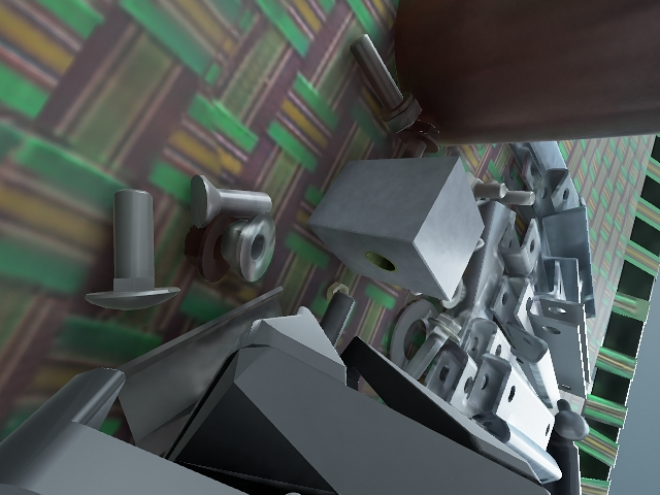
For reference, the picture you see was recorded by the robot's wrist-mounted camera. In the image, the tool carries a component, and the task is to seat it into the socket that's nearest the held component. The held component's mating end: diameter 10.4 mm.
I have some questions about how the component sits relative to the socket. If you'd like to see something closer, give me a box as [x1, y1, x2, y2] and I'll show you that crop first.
[300, 200, 450, 350]
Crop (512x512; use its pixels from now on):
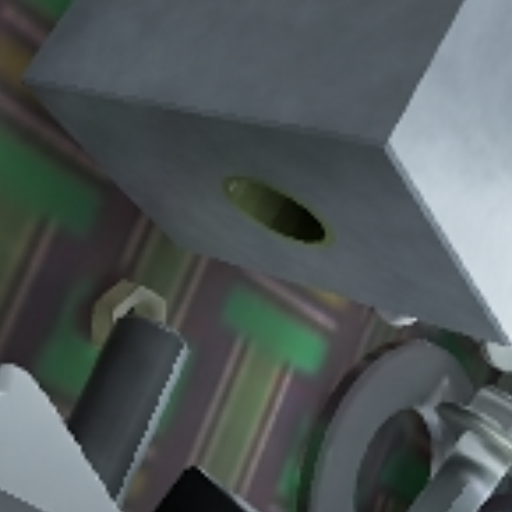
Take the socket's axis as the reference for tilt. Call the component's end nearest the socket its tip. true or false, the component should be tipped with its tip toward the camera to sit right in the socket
true
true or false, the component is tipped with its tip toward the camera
false
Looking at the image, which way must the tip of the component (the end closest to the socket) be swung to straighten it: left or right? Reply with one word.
right
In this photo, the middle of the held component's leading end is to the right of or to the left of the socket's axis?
Left
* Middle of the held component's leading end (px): (155, 328)
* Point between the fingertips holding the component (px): (80, 458)
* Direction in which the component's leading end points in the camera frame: [0.42, -0.82, 0.39]
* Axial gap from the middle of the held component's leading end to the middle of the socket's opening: 21.2 mm
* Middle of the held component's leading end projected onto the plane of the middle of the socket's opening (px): (234, 194)
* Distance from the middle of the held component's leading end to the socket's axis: 6.4 mm
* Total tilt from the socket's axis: 7 degrees
